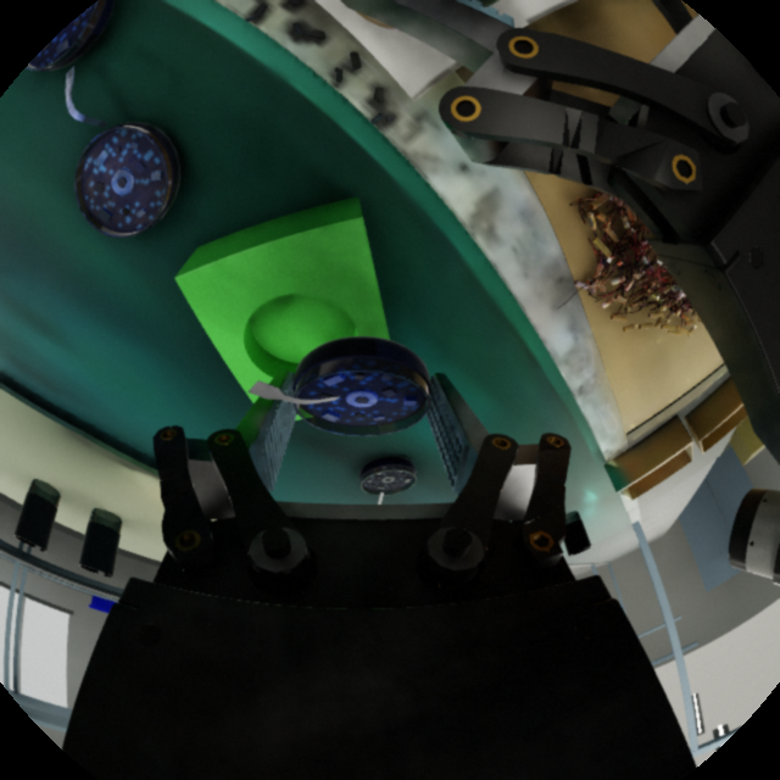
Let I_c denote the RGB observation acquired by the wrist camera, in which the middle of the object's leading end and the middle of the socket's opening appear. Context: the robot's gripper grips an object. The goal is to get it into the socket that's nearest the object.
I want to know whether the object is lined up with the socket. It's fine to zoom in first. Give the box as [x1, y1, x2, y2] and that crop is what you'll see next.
[170, 120, 590, 540]
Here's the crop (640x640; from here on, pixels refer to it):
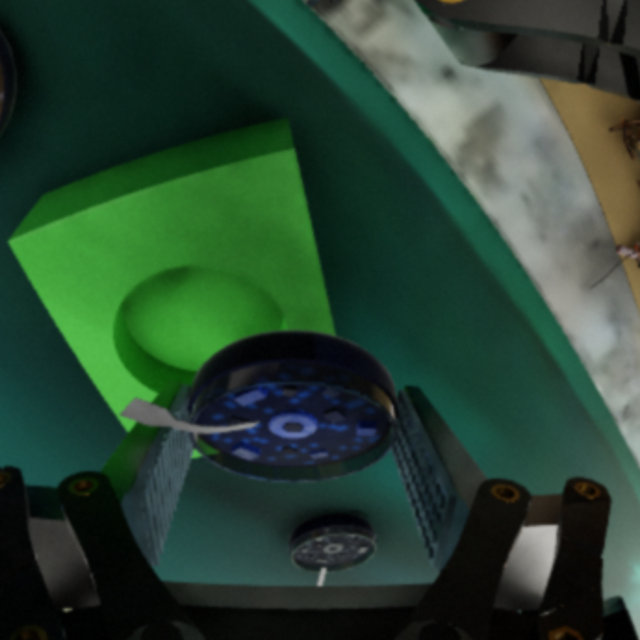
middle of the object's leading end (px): (293, 385)
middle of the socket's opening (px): (199, 341)
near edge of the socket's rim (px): (195, 264)
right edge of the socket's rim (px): (287, 340)
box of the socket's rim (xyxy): [112, 265, 287, 402]
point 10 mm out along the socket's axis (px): (197, 358)
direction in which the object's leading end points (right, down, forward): [-0.03, -0.85, 0.52]
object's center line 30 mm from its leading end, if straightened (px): (301, 459)
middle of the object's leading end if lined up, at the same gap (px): (194, 403)
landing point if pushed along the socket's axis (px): (287, 325)
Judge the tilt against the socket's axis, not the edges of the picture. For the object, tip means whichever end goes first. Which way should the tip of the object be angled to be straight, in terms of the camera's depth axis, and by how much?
Away from the camera, 12°
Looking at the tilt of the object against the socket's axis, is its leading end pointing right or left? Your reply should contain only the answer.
right
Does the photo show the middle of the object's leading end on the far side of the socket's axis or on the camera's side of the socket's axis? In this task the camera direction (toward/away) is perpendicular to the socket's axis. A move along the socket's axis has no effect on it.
camera's side
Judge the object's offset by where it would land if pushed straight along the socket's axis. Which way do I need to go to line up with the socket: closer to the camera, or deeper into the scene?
Deeper into the scene.
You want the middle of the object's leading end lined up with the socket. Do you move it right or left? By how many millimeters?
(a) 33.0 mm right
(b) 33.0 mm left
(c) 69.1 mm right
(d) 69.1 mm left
b
